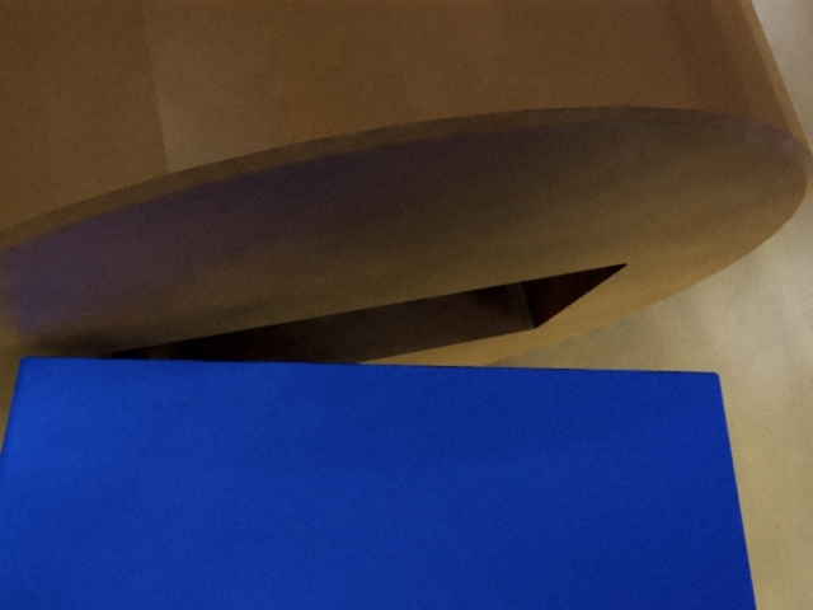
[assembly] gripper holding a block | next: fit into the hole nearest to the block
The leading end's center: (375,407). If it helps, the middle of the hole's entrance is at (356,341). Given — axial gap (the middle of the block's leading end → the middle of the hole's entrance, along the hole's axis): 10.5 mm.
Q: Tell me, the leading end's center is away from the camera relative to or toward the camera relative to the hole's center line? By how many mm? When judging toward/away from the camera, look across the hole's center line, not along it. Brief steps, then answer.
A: Leading end at (375,407), hole at (356,341)
Gap along the axis ≈ 10.5 mm
Pushed straight in, it lands at (355,315)
Its miss has a component of 24.8 px toward the camera
Scale that way ≈ 1.81 px/mm
Offset = 24.8 / 1.81 = 13.7 mm
Final answer: Toward, 13.7 mm
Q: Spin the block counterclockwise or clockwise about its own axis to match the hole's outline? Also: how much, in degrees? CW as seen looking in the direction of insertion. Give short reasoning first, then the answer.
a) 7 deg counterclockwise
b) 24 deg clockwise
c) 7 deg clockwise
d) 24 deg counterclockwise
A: Across its leading end, its midline runs from (78,401) to (659,412)
Matched to the hole, that would run from (68,391) to (644,420)
So it's rolled about 7° counterclockwise
Final answer: c
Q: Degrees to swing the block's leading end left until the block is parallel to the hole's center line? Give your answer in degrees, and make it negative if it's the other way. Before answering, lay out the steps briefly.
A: Leading end at (375,407)
10 mm back along its center line: (373,501)
If it were straight, that would be at (395,499)
The difference has a component of 22.1 px left
At about 9.56 px/mm, that's 22.1 / 9.56 = 2.3 mm
Its rear end leans asin(2.3 / 10) = 13° that way, so its leading end points right
Final answer: 13
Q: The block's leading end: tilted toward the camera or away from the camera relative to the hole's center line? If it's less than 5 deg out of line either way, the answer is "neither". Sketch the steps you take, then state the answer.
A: If it were straight, the block would be seen about 83° from end-on
It's seen about 76° from end-on
Its rear end leans 83 - 76 = 7° toward the camera, so its leading end points away from the camera
Final answer: Away
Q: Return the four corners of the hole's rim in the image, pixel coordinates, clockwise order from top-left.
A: (64,361), (630,262), (536,328), (119,408)
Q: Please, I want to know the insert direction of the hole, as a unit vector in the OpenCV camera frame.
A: [-0.23, -0.95, 0.24]
